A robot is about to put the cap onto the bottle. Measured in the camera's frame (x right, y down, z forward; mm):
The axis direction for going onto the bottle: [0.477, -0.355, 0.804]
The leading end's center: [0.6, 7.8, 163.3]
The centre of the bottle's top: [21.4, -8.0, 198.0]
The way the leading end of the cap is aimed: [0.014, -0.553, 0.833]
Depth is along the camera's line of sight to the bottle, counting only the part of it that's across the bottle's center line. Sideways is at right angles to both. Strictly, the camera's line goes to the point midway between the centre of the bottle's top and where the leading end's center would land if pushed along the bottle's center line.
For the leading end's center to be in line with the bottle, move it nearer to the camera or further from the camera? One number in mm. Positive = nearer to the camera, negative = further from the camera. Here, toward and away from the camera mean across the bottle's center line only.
0.4
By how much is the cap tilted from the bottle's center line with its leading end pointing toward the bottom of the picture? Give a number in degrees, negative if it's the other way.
-27
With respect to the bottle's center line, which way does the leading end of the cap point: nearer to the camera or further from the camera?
further
